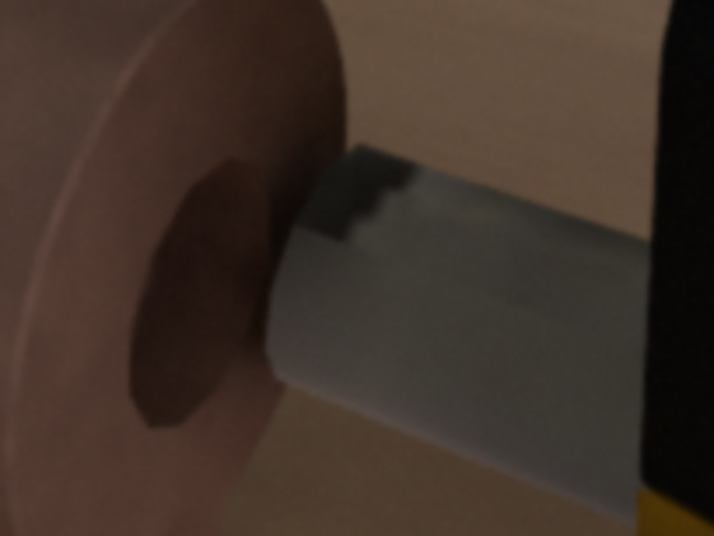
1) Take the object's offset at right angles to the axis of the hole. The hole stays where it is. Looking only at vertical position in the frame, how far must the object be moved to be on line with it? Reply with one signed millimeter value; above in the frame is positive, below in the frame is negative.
-7.1 mm
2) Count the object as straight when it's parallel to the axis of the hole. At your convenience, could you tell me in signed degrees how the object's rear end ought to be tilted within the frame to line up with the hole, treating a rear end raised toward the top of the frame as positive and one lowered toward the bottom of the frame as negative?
+3°
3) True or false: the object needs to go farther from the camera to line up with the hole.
False
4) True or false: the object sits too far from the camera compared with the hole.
True
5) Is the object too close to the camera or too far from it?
Too far
